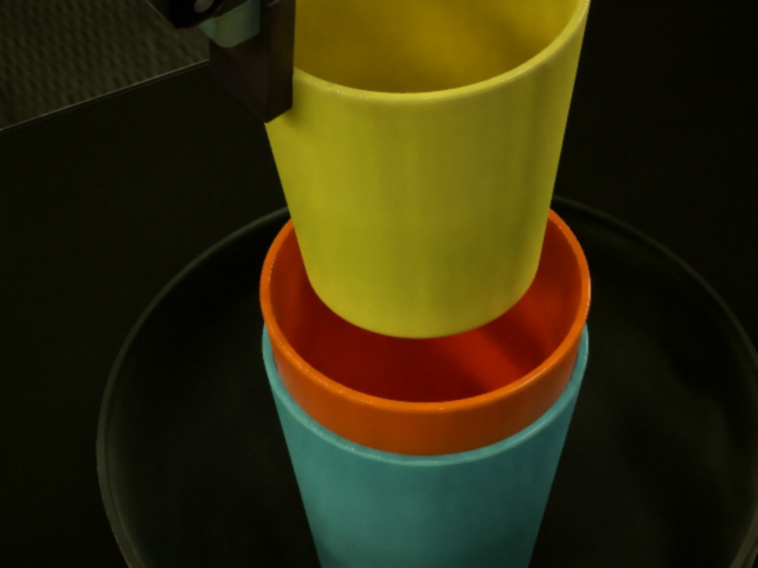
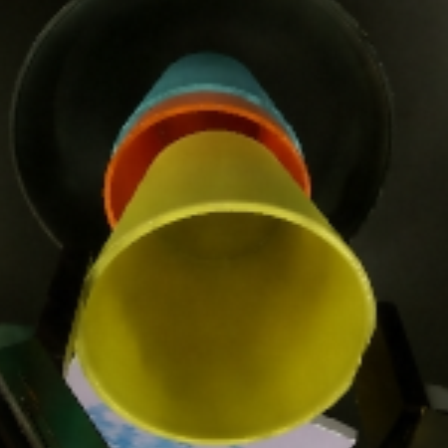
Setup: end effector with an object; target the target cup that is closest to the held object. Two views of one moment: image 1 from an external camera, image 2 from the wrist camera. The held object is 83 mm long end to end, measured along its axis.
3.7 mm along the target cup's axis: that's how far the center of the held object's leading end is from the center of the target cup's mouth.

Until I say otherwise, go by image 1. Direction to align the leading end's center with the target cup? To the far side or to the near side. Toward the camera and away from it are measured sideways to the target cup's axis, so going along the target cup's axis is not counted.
Near side
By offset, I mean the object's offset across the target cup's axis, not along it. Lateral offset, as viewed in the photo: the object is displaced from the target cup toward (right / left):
Left
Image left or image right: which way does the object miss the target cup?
Image left
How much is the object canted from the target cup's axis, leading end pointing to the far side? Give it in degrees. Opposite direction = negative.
-3
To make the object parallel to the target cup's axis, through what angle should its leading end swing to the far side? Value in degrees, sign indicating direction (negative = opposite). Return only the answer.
3
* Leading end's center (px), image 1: (422, 259)
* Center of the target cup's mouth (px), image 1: (425, 283)
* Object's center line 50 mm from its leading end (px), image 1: (415, 98)
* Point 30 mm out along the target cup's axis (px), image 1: (426, 194)
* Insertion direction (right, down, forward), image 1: [0.01, 0.68, 0.74]
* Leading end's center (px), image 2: (216, 199)
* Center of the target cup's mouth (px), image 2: (208, 202)
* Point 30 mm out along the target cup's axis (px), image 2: (209, 245)
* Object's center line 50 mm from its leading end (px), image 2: (222, 270)
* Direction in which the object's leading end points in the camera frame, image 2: [-0.11, -0.48, 0.87]
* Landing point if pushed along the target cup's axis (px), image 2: (216, 194)
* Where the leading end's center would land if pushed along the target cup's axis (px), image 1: (422, 270)
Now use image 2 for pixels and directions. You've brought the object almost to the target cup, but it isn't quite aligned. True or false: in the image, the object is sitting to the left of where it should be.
False
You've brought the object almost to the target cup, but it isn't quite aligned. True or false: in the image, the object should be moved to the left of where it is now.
True
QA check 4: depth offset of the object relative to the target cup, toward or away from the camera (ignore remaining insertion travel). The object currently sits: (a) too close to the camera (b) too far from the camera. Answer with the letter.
a
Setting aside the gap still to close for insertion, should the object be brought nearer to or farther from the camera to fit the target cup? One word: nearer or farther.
farther
